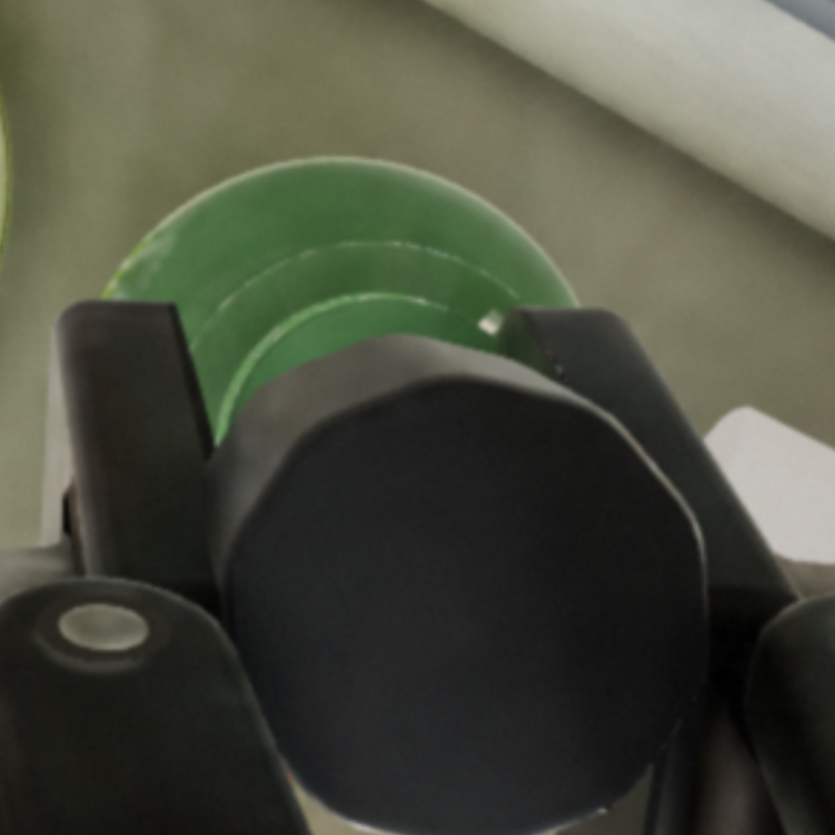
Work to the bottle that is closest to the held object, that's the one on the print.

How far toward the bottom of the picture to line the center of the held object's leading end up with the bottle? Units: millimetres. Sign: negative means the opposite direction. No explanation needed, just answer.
-3.4

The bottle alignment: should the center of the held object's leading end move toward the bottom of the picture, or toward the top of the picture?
Up

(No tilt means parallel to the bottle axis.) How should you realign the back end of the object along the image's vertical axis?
Tilt it up

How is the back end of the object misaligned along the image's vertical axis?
Tilted down

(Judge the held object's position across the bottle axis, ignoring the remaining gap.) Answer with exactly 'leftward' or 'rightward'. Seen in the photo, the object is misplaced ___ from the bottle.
leftward

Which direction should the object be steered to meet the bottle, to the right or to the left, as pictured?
It should be steered to the right.

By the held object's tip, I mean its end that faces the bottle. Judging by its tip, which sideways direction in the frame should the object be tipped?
Right

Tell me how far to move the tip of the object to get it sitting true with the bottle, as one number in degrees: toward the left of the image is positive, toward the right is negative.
-7°

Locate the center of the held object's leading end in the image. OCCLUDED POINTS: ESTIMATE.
(404, 553)

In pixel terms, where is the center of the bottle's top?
(387, 460)

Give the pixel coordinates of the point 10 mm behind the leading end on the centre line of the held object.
(444, 598)

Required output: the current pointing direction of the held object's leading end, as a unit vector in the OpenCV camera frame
[0.02, -0.10, 0.99]

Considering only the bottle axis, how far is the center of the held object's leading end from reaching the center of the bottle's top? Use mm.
Can't tell exactly from nearly end-on: probably 19 to 38 mm. A side view would help.

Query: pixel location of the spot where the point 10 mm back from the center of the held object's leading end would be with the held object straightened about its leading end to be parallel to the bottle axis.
(416, 568)

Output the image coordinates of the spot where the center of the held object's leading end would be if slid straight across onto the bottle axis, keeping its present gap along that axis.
(418, 485)

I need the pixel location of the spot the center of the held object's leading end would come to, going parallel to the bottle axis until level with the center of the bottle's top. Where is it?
(375, 516)
